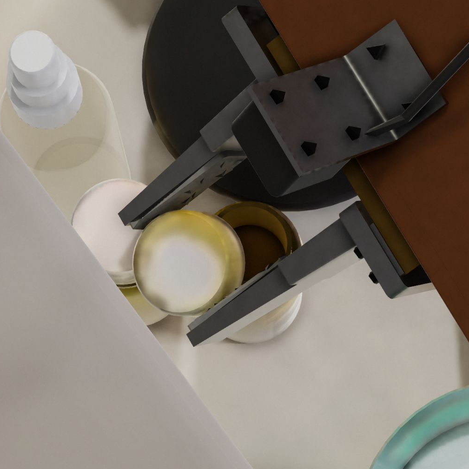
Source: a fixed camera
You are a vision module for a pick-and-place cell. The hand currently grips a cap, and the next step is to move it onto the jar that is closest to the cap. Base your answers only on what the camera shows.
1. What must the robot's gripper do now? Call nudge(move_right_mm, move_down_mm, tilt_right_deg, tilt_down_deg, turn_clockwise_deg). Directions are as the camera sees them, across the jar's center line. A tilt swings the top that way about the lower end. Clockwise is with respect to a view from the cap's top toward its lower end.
nudge(15.5, -8.2, 19, -10, 0)
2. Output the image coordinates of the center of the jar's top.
(248, 243)
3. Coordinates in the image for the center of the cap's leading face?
(197, 264)
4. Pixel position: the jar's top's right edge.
(292, 243)
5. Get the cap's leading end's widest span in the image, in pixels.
106
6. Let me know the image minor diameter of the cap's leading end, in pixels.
98
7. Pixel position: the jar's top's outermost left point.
(205, 243)
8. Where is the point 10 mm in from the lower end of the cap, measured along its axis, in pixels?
(184, 263)
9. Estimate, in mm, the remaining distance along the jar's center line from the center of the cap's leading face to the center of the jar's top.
Unclear when looking along the axis: roughly 0 to 35 mm. A look from the side would help.
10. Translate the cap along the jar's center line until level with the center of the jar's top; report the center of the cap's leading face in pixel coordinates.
(197, 270)
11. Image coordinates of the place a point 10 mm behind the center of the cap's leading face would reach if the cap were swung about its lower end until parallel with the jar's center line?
(195, 256)
